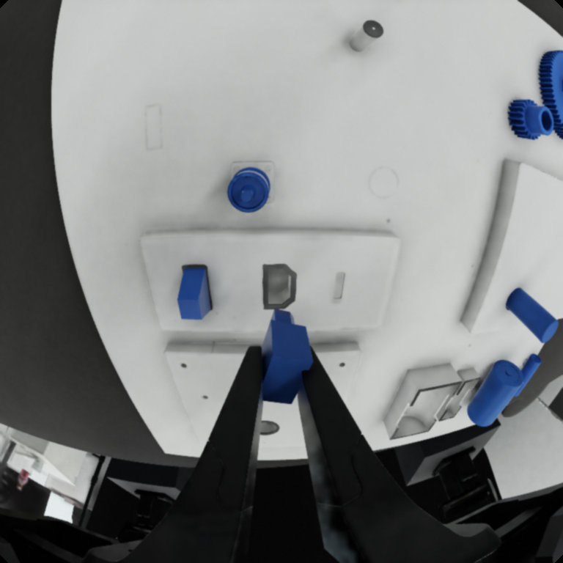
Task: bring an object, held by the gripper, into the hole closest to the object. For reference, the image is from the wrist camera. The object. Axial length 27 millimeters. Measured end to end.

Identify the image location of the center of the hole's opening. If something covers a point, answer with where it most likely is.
[279, 287]

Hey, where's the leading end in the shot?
[278, 328]

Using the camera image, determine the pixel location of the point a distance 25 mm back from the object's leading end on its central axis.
[282, 378]

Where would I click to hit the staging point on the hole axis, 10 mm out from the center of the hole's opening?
[280, 299]

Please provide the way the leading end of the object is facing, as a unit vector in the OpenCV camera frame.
[-0.06, -0.48, 0.88]

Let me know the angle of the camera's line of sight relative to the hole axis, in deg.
29.9°

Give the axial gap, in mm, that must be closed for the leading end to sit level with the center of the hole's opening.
24.3 mm

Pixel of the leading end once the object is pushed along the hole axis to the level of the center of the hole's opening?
[276, 294]

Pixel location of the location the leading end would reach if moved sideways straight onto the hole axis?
[281, 320]

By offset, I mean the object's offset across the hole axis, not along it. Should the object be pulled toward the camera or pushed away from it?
pulled

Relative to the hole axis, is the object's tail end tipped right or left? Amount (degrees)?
Right, 0.6°
